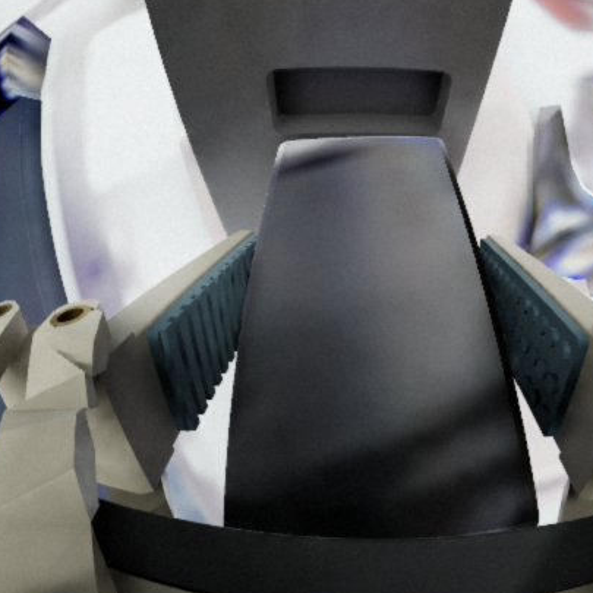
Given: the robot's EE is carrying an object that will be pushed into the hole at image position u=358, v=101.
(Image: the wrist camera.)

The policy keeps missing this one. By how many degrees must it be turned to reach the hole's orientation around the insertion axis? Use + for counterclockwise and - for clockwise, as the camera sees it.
-2°
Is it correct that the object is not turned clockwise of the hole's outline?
Yes
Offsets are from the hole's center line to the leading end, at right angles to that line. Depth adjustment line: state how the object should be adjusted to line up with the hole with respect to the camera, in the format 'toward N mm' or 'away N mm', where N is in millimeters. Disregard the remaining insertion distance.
toward 23.2 mm
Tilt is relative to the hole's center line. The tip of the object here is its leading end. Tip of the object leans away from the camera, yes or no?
Yes
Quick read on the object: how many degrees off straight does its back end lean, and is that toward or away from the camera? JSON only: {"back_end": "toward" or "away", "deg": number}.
{"back_end": "toward", "deg": 8}
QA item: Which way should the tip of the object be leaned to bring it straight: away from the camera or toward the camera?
The tip should be leaned 8° toward the camera.
